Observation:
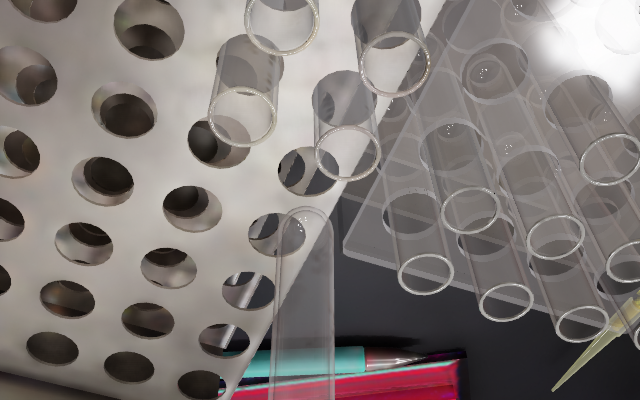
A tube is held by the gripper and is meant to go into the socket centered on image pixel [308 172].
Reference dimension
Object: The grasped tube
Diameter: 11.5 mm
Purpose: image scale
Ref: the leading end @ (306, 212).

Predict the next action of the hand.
Swing the tube's rear end 10° to the near side, pivoting on its leading end. Shift the tube 0.5 mm right and 9.0 mm to the near side. Then slide it straight in.
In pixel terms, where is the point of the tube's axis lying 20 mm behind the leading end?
(304, 289)
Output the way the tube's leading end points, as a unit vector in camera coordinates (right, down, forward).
[0.01, -0.73, 0.68]
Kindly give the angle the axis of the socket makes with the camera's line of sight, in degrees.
35
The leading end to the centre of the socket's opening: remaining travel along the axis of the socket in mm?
2.1 mm
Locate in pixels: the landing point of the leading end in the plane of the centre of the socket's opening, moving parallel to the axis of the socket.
(306, 206)
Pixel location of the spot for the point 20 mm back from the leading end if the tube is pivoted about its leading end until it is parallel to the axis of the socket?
(306, 277)
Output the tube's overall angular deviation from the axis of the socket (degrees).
10
